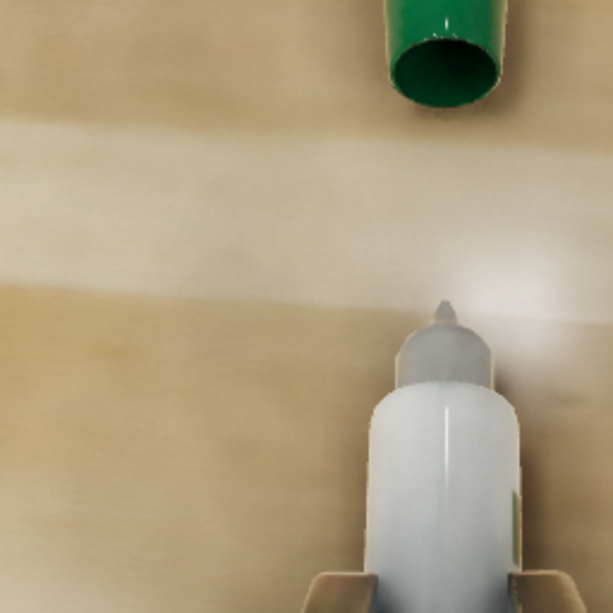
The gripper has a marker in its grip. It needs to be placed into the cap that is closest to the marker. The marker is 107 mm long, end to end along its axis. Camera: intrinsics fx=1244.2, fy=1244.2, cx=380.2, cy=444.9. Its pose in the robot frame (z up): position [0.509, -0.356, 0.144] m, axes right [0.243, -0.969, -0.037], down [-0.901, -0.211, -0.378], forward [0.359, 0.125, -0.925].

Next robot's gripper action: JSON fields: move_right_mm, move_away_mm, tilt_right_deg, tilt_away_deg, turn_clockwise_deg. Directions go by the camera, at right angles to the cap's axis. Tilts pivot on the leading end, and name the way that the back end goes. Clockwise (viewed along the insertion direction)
{"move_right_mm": -0.3, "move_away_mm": -2.0, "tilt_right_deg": 0, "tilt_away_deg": 3, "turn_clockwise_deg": 0}
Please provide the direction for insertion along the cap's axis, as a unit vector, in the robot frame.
[0.98, 0.22, 0.00]
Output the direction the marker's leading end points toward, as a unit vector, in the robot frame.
[0.98, 0.22, -0.05]
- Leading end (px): x=445, y=302
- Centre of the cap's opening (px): x=444, y=73
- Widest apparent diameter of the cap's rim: 103 px
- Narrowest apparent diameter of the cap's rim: 67 px
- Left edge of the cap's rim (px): x=393, y=74
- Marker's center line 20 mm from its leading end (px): x=443, y=448
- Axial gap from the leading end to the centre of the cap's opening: 33.3 mm
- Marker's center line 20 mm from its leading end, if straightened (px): x=444, y=451
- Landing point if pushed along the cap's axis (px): x=446, y=83
